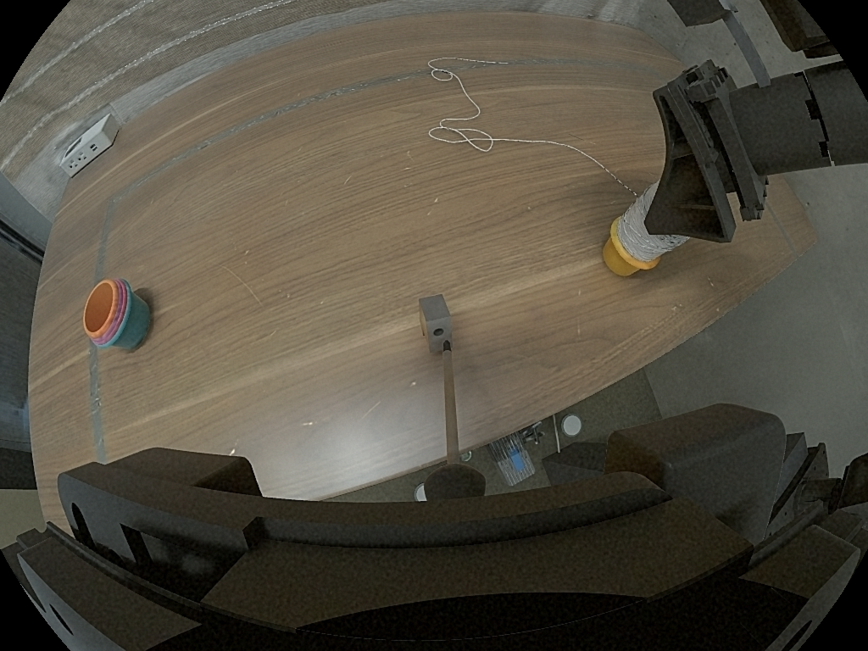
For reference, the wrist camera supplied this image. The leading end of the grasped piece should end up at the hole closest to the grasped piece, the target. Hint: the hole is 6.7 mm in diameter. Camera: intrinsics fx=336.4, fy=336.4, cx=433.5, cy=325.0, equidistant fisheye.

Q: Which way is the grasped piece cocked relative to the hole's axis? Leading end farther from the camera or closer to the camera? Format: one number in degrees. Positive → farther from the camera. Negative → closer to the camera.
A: 13
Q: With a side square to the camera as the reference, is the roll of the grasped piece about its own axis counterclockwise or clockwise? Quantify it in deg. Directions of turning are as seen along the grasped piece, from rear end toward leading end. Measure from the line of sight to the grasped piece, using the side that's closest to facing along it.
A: Hard to tell from this view: somewhere between 22° clockwise and 17° counterclockwise. I'd look again from closer, or from another side.
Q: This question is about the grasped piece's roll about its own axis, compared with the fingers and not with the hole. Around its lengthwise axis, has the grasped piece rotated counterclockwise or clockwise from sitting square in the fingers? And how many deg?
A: Hard to tell from this view: somewhere between 13° clockwise and 26° counterclockwise. I'd look again from closer, or from another side.
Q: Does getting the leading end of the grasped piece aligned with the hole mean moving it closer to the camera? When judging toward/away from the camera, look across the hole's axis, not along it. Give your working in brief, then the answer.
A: Leading end at [446, 340], hole at [438, 332]
Gap along the axis ≈ 2.6 mm
Pushed straight in, it lands at [445, 338]
Its miss has a component of 8.0 px farther from the camera
Scale that way ≈ 0.96 px/mm
Offset = 8.0 / 0.96 = 8.3 mm
Answer: yes
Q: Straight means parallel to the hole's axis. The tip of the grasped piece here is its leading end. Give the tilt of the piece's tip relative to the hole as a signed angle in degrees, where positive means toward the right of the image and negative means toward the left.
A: +10°
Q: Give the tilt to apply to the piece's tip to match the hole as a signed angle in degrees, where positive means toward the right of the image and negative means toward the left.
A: -10°
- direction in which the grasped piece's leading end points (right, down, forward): [0.00, -0.57, 0.82]
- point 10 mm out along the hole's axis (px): [442, 342]
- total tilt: 17°
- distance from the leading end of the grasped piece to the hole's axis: 8.9 mm
